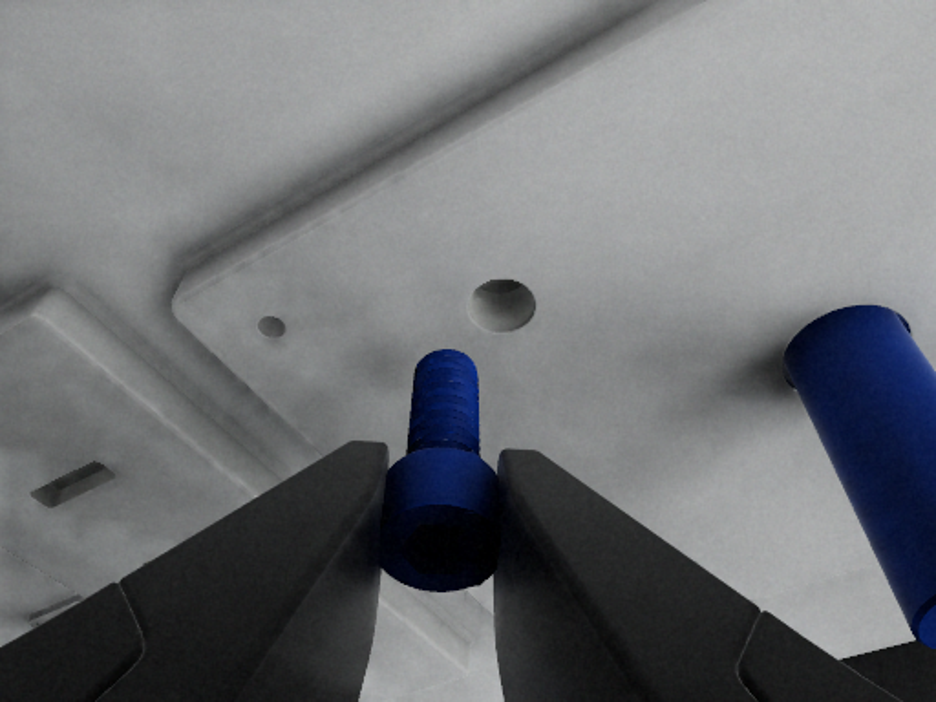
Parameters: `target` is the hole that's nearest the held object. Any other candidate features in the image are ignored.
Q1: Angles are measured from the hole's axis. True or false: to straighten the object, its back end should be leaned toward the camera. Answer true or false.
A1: false
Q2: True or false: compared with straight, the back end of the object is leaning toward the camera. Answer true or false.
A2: true
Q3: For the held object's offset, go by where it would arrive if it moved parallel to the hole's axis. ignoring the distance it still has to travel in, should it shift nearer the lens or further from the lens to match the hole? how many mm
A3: nearer the lens, 2.0 mm
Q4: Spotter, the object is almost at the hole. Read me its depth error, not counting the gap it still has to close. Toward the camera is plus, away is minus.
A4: -2.0 mm
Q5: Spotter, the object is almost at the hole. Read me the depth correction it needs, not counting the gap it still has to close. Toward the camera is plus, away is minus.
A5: +2.0 mm
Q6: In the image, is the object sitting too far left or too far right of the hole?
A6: Left
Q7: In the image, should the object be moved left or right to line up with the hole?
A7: Right
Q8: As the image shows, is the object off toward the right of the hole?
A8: No
